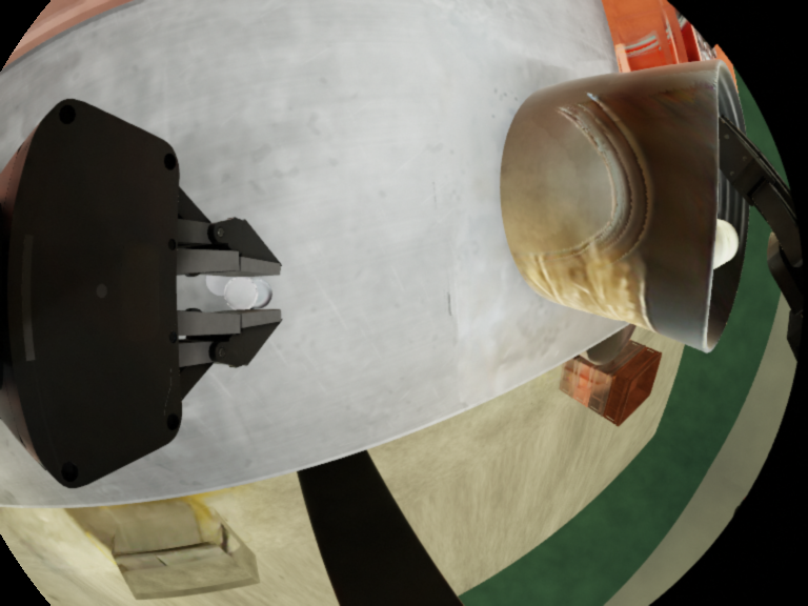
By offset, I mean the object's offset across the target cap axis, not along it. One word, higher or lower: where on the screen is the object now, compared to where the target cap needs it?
higher

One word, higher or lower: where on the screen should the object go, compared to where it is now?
lower

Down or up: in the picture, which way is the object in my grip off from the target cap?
up

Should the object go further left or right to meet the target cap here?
right
